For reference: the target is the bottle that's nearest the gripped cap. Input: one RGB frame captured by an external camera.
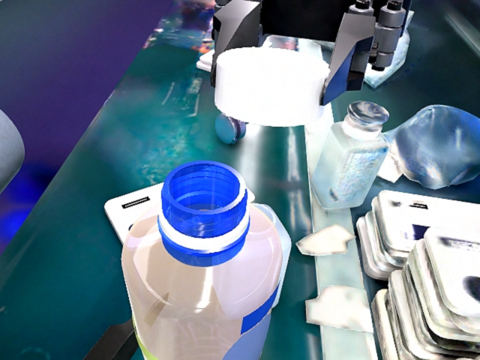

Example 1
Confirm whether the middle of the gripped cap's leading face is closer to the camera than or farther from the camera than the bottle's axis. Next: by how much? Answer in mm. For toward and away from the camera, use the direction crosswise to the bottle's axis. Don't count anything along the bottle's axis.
farther, 10.2 mm

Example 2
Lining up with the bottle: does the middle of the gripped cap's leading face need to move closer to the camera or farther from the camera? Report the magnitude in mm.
closer, 10.2 mm

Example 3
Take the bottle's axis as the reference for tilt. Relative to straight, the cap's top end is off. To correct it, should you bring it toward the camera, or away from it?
toward

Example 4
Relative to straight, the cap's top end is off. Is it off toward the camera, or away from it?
away

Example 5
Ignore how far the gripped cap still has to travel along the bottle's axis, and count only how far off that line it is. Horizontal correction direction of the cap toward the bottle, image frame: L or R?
L

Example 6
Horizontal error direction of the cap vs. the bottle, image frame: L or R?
R

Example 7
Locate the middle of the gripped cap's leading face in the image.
[268, 105]

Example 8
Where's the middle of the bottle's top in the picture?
[204, 185]

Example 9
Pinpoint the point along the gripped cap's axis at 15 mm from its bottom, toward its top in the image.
[274, 60]

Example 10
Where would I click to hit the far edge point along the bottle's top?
[208, 160]

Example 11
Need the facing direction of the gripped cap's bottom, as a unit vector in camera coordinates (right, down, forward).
[-0.07, 0.86, 0.51]

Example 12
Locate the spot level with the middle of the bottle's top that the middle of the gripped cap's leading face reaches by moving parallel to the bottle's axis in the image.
[259, 172]

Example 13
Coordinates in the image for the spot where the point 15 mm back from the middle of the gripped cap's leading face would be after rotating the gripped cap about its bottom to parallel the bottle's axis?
[274, 63]

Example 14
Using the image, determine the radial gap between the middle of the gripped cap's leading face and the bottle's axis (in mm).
22.6 mm
